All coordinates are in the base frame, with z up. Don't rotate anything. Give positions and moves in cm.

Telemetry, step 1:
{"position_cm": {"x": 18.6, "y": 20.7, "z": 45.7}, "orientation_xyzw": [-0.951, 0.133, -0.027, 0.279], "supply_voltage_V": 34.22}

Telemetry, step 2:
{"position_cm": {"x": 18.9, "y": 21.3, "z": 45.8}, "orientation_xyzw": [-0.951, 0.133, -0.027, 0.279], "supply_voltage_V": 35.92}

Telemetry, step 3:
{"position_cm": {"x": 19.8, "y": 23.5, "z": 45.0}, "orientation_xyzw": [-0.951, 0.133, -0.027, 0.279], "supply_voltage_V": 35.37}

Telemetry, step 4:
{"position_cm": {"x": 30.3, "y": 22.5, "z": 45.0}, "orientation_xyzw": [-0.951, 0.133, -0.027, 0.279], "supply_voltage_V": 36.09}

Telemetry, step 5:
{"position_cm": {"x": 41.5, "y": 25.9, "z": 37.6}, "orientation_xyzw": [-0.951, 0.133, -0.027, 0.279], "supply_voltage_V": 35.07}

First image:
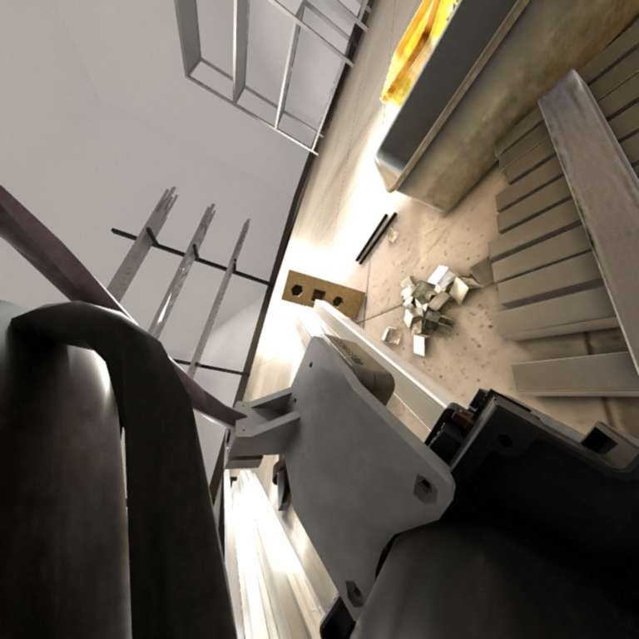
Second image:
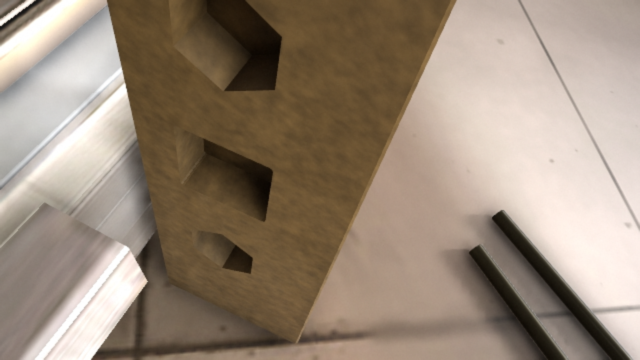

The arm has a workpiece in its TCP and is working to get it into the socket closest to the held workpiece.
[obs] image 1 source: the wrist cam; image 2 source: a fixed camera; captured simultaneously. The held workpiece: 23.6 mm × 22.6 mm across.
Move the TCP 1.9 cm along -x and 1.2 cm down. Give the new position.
{"x": 39.6, "y": 25.9, "z": 36.4}
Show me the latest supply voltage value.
35.07 V
